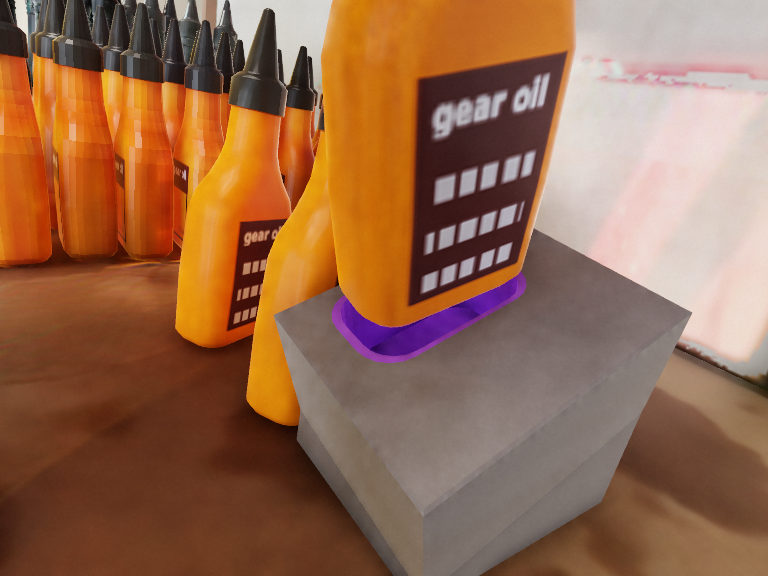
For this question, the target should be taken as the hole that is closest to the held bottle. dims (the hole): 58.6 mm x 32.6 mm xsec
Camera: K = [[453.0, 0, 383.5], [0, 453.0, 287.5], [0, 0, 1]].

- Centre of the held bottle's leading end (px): (431, 279)
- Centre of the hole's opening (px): (431, 295)
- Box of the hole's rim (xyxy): [340, 248, 517, 356]
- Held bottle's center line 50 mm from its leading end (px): (445, 120)
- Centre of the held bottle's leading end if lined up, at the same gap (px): (431, 278)
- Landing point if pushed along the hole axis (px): (431, 296)
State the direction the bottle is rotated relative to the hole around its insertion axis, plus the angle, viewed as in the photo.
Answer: clockwise, 4.5°
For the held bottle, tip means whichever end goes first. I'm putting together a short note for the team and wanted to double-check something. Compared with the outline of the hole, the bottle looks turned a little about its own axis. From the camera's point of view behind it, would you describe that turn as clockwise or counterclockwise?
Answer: Clockwise
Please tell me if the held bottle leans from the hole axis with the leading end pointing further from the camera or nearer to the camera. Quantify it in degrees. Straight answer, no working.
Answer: Further, 1.3°
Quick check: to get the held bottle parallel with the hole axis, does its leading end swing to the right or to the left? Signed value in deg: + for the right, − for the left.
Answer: 3.2
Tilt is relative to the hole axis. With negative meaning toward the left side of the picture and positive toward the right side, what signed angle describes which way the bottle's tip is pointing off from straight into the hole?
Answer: -3.2°
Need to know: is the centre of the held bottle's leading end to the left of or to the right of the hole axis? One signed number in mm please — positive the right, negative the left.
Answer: 0
